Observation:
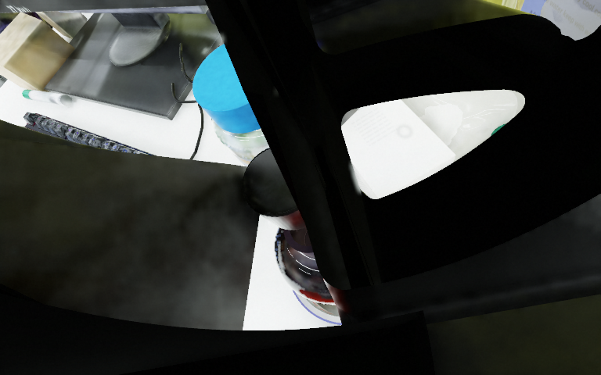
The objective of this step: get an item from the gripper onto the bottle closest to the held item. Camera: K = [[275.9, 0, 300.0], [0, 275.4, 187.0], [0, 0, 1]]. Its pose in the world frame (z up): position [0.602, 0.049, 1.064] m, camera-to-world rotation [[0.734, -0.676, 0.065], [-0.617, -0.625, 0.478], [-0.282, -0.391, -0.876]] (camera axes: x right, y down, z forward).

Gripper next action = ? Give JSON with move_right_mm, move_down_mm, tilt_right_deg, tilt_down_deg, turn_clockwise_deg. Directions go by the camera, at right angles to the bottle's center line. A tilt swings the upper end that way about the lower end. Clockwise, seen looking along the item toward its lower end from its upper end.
{"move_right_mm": 3.0, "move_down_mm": 9.2, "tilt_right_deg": -2, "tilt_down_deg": -3, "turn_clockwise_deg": 0}
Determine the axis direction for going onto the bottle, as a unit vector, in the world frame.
[0.00, 0.00, -1.00]
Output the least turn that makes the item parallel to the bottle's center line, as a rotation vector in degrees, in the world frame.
[-3, 0, 0]
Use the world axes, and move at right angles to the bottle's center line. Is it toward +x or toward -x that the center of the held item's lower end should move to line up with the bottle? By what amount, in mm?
-x, 4 mm
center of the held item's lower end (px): [294, 197]
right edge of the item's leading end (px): [328, 193]
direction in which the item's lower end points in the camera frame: [0.24, 0.35, 0.90]
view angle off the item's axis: 25 degrees
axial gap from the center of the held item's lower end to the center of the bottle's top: 10 mm
